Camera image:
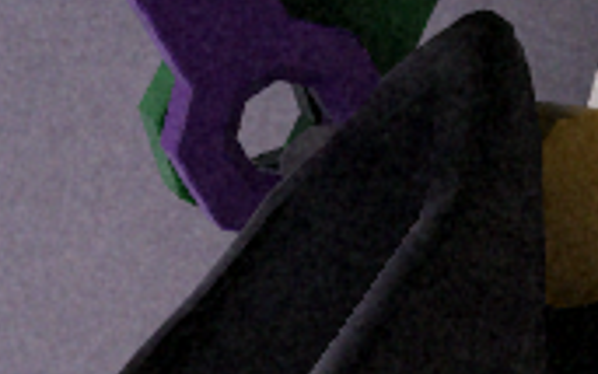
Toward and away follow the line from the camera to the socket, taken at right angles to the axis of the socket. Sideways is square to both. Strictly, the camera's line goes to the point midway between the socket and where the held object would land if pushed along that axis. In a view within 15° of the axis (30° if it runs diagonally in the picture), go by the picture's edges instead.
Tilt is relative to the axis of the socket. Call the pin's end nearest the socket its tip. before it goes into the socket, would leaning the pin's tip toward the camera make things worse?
yes
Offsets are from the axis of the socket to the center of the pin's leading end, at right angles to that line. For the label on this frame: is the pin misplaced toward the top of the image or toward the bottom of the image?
Bottom
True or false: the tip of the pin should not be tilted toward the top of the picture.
False
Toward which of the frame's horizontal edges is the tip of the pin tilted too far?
Toward the bottom edge
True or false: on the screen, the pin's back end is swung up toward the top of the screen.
True
